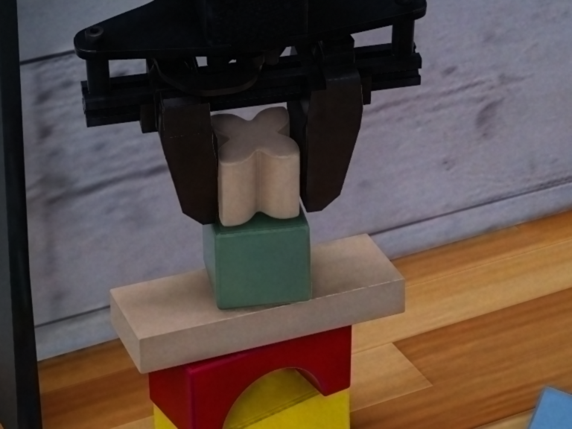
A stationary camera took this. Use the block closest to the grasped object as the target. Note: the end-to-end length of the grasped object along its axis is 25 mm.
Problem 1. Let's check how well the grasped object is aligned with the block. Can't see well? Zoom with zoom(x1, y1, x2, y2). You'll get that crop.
zoom(170, 50, 360, 240)
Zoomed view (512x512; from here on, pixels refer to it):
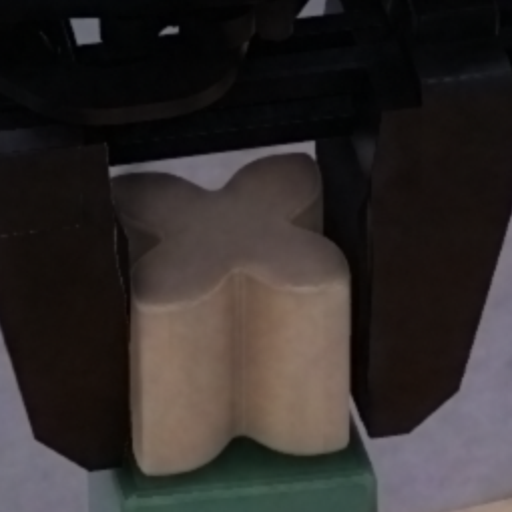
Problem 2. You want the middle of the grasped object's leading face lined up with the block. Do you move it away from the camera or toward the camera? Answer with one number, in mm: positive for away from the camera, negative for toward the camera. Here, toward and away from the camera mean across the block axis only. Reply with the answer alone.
0
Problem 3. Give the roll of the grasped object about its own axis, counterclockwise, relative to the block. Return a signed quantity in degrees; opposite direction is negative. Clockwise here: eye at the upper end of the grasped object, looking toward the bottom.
0
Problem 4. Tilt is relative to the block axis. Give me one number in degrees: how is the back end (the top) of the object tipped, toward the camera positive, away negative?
+10°
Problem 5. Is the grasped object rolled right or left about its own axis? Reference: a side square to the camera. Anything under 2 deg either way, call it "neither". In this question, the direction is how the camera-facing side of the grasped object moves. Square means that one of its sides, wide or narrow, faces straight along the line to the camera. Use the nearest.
right
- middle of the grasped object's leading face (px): (228, 399)
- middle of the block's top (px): (226, 417)
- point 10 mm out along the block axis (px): (224, 341)
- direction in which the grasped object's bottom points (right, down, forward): [0.00, 0.76, 0.65]
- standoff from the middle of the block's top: 2 mm
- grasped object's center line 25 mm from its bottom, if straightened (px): (223, 205)
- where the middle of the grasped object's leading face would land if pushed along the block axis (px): (228, 417)
